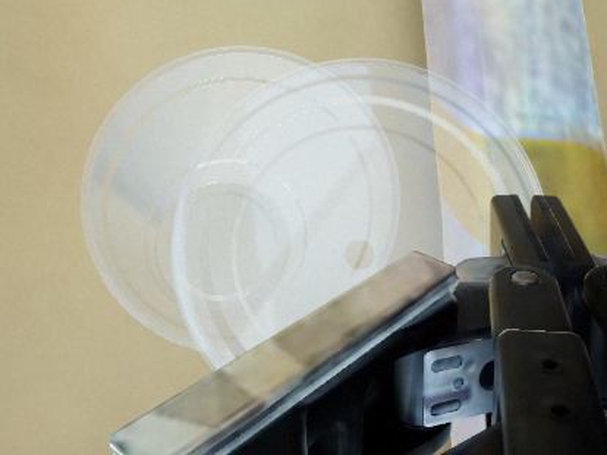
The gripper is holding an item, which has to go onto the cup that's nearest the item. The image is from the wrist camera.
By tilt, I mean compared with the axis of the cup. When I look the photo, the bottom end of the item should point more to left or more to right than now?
left
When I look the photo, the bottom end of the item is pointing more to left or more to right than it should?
right
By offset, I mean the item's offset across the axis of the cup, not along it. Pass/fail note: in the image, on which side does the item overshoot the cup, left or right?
Right
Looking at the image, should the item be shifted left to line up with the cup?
Yes
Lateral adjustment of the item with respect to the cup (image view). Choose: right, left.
Left
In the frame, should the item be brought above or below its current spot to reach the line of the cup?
Above
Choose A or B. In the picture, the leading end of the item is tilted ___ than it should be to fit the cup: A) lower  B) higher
B
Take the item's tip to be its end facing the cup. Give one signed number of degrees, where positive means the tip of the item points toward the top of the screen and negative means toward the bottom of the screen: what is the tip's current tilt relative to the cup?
21.6
